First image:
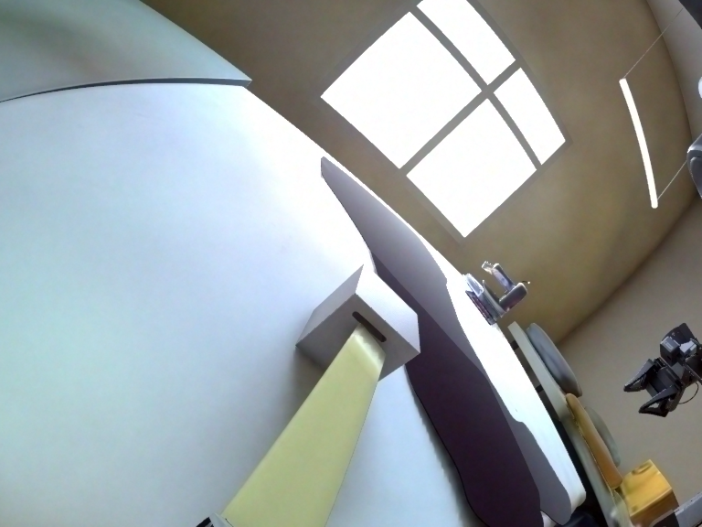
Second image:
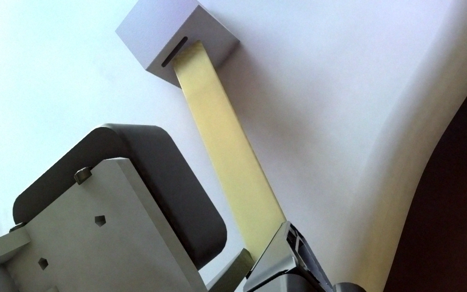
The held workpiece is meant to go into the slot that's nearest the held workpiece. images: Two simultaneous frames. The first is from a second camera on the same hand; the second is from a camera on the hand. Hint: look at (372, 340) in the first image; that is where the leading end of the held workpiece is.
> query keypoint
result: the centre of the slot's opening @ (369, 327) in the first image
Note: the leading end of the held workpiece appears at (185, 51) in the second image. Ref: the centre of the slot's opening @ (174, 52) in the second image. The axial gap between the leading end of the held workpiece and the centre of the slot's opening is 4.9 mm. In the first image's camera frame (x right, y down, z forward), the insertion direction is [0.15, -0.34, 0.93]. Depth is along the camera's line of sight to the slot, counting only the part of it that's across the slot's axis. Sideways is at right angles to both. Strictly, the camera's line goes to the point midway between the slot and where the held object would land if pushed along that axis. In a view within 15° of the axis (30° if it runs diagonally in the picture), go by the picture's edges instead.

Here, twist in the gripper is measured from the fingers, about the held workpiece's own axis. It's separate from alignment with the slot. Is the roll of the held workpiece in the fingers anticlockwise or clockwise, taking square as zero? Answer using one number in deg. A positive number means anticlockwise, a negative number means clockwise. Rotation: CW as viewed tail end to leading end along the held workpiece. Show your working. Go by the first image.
Across its leading end, its midline runs from (359, 323) to (385, 356)
Square in the fingers, that would run from (357, 324) to (386, 355)
So it's rolled about 5° clockwise
Final answer: -5
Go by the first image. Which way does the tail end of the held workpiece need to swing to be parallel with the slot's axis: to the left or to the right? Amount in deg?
Right, 6°
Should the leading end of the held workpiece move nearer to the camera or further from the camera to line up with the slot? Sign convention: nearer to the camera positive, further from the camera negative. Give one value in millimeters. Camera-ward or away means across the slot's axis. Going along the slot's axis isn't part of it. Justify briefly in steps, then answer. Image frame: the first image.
The first image: leading end at (372, 340), slot at (369, 327)
The second image: leading end at (185, 51), slot at (174, 52)
Let g be the gap along the axis, d the offset away from the first image's camera, and s the offset to the right in the first image
s ≈ 2.9 mm
In the first image it looks 7.5 mm out along the axis: 0.53 g + 0.85 d - 0.01 s = 7.5
In the second image it looks 6.3 mm across the axis (right is positive): 0.76 d + 0.65 s = 6.3
Solving: g = 4.9 mm, d = 5.8 mm
Final answer: 5.8
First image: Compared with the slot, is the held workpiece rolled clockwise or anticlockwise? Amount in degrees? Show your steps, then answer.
Across its leading end, its midline runs from (359, 323) to (385, 356)
Matched to the slot, that would run from (357, 324) to (386, 355)
So it's rolled about 5° clockwise
Final answer: Clockwise, 5°
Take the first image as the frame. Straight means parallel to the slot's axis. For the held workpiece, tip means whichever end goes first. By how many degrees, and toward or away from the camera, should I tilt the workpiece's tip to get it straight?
12 degrees, toward the camera.
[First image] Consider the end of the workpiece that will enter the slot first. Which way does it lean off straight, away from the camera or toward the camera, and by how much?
Away from the camera, 12°
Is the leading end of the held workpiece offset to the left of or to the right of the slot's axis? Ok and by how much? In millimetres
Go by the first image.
Right, 2.9 mm
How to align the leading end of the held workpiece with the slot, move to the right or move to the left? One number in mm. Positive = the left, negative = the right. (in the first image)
2.9
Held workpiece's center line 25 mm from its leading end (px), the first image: (364, 356)
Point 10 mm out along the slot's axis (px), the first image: (367, 336)
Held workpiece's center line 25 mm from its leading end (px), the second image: (196, 76)
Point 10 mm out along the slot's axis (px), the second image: (181, 60)
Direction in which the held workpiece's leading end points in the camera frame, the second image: [-0.36, -0.79, 0.50]
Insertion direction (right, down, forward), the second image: [-0.56, -0.67, 0.48]
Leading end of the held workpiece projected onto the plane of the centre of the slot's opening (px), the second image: (182, 47)
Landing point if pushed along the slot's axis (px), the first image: (372, 335)
